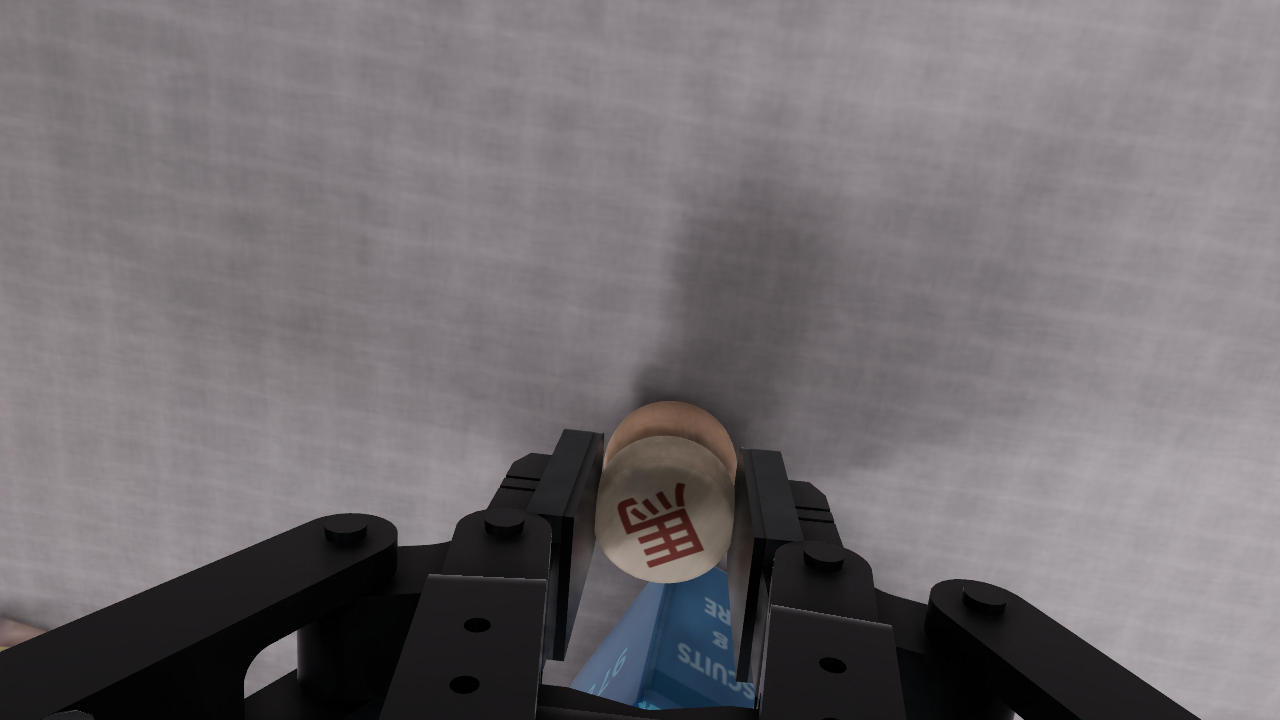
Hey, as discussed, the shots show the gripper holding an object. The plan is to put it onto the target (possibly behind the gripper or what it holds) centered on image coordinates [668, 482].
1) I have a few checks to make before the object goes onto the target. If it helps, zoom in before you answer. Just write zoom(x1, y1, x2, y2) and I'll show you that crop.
zoom(520, 370, 790, 640)
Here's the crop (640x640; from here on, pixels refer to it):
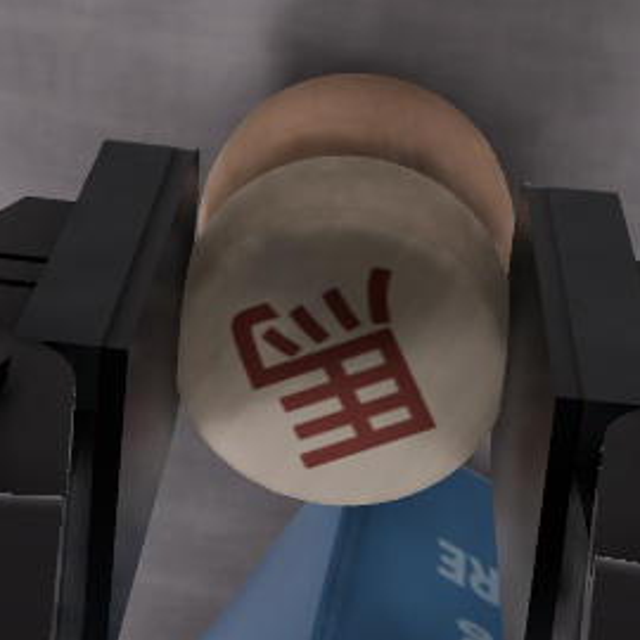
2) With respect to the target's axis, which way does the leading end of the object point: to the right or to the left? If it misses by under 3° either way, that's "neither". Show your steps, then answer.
Leading end at x=347, y=295
10 mm back along its center line: x=340, y=364
If it were straight, that would be at x=338, y=368
The difference has a component of 0.8 px to the right
At about 13.96 px/mm, that's 0.8 / 13.96 = 0.1 mm
Its tail end leans asin(0.1 / 10) = 1° that way, so its leading end points to the left
Answer: neither
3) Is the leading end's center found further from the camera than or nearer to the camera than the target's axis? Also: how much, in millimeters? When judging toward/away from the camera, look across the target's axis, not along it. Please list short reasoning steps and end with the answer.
Leading end at x=347, y=295, target at x=352, y=267
Gap along the axis ≈ 5.0 mm
Pushed straight on, it lands at x=350, y=261
Its miss has a component of 5.7 px nearer to the camera
Scale that way ≈ 11.08 px/mm
Offset = 5.7 / 11.08 = 0.5 mm
Answer: 0.5 mm nearer
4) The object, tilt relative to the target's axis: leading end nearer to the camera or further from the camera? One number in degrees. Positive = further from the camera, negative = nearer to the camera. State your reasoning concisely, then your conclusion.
If it were straight, the object would be seen about 32° from end-on
It's seen about 30° from end-on
Its tail end leans 32 - 30 = 2° nearer to the camera, so its leading end points further from the camera
Answer: 2
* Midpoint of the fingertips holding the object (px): x=344, y=328
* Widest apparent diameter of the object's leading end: 322 px
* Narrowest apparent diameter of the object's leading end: 281 px
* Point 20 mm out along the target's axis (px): x=336, y=415
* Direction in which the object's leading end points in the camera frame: [0.08, -0.36, 0.93]
